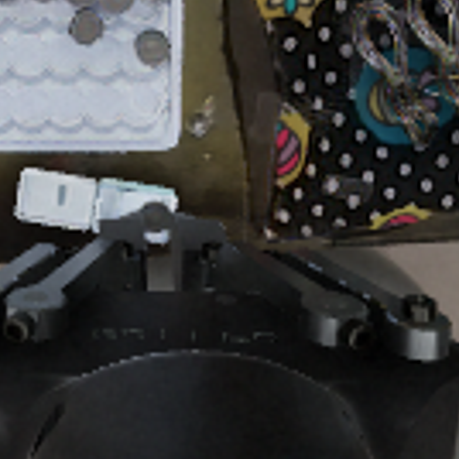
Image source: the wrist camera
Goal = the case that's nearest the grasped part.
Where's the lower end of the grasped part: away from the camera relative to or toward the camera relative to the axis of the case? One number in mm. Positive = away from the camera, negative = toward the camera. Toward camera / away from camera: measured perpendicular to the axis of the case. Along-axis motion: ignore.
-2.9

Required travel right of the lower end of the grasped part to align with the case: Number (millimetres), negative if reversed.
-6.8

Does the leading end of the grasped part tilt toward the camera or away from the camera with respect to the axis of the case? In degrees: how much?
Hard to tell from this view: probably between 49° toward and 29° away. A closer look or another angle would help.
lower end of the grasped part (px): (154, 214)
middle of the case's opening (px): (134, 214)
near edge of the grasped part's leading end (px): (152, 199)
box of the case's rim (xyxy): [95, 187, 173, 240]
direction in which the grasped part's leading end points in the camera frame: [0.05, -0.39, 0.92]

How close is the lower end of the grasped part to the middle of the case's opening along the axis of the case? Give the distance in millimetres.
Hard to tell from this far: roughly 0 to 20 mm. A closer look would settle it.
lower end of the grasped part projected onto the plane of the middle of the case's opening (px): (152, 203)
